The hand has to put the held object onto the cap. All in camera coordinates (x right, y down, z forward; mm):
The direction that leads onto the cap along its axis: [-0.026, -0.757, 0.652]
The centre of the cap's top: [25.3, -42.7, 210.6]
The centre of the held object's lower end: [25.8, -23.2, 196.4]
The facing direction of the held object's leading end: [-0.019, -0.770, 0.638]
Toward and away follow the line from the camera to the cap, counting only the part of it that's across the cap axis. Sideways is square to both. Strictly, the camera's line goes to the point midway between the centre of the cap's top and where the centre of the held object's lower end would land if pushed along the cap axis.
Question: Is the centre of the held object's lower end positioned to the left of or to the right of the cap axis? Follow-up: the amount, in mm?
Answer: 0.5 mm left
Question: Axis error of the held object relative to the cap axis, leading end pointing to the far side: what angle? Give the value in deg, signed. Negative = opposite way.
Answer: -1
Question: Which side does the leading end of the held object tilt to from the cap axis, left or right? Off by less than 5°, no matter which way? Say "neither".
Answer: neither
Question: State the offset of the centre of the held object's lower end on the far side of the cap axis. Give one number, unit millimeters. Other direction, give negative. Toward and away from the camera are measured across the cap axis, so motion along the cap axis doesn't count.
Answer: 1.9
